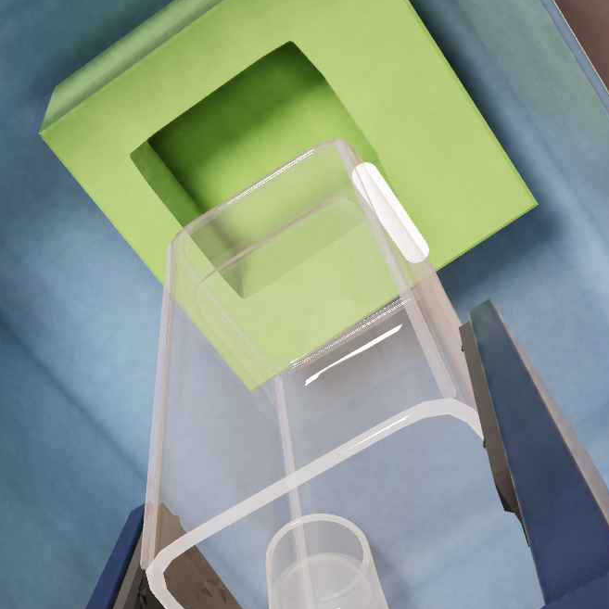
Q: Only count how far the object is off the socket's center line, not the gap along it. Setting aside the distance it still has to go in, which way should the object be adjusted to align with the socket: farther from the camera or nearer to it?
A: Nearer
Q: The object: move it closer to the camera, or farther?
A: Closer
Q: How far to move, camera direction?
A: 7.7 mm toward the camera.
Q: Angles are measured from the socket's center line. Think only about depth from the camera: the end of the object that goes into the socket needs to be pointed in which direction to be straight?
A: Away from the camera
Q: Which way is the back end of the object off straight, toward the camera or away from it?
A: Away from the camera, by 7°.
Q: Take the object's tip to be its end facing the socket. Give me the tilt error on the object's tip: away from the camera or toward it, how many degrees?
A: Toward the camera, 7°
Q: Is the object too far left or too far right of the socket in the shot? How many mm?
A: Right, 3.3 mm
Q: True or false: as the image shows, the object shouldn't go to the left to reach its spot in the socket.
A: False
